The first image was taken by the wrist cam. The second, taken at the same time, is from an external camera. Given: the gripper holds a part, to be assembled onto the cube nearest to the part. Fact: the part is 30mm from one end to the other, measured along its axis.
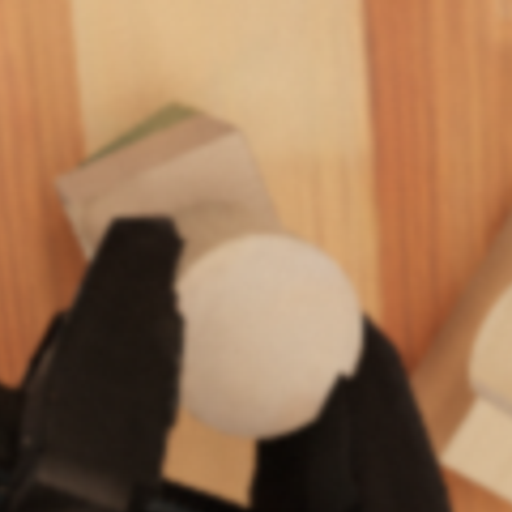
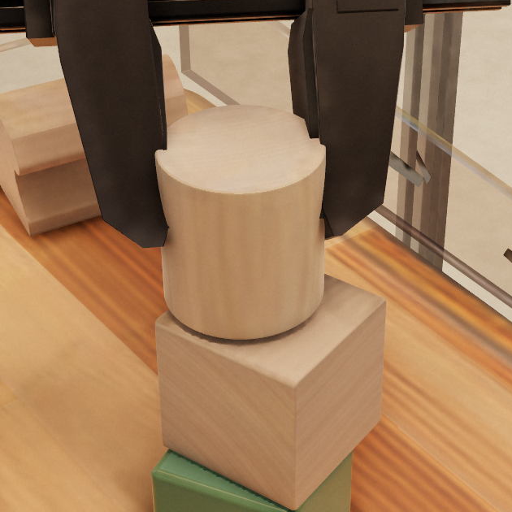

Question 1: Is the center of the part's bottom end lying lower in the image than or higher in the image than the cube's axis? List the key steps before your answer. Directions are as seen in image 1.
Leading end at x=212, y=289, cube at x=195, y=253
Gap along the axis ≈ 1.2 mm
Pushed straight on, it lands at x=210, y=287
Its miss has a component of 35.3 px toward the bottom of the picture
Scale that way ≈ 6.32 px/mm
Offset = 35.3 / 6.32 = 5.6 mm
Final answer: Lower
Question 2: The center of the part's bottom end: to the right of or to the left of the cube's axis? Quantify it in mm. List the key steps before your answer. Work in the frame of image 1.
Leading end at x=212, y=289, cube at x=195, y=253
Gap along the axis ≈ 1.2 mm
Pushed straight on, it lands at x=210, y=287
Its miss has a component of 15.3 px right
Scale that way ≈ 6.33 px/mm
Offset = 15.3 / 6.33 = 2.4 mm
Final answer: 2.4 mm right
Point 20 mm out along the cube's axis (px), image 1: x=224, y=280
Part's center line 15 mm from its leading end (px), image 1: x=235, y=312
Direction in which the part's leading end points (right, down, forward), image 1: [-0.19, -0.26, 0.95]
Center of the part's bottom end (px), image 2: x=244, y=290
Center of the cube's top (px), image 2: x=272, y=307
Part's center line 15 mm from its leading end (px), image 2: x=242, y=220
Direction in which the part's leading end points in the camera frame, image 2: [-0.05, 0.83, 0.55]
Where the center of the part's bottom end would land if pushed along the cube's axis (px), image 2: x=244, y=295
